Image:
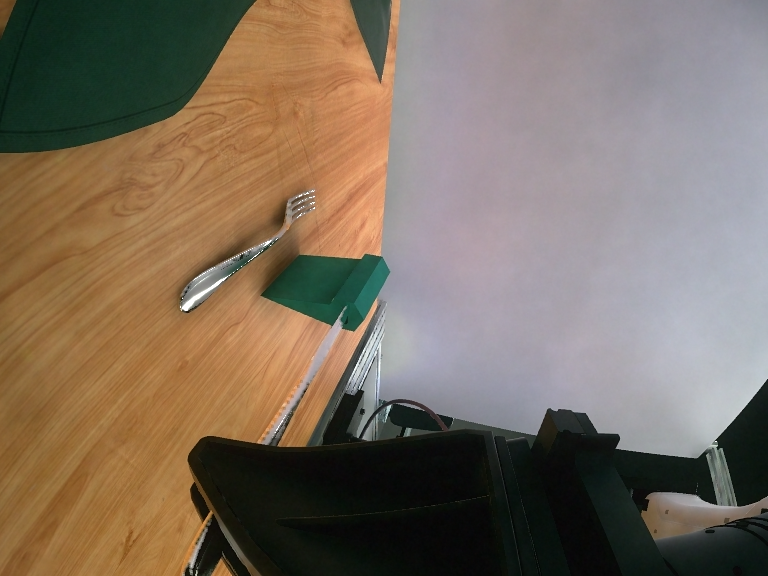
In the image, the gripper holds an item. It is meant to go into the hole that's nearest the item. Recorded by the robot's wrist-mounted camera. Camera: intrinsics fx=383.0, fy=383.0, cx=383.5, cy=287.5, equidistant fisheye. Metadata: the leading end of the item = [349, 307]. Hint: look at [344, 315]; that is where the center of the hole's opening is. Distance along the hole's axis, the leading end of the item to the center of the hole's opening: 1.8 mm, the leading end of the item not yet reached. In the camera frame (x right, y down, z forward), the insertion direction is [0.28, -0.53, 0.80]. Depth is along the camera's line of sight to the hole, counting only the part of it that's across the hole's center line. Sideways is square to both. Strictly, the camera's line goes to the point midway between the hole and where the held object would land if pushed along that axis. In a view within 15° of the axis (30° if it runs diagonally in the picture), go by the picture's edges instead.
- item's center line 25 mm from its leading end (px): [340, 322]
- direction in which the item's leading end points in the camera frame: [0.12, -0.29, 0.95]
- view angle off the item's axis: 23°
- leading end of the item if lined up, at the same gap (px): [343, 317]
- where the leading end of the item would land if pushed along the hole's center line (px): [350, 305]

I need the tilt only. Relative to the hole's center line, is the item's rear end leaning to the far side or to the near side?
near side

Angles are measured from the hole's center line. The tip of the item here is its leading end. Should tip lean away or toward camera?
toward

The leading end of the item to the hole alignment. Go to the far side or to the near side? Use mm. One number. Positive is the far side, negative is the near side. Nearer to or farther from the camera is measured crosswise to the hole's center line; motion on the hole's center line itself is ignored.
10

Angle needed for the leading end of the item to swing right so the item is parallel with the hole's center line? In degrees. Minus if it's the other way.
0
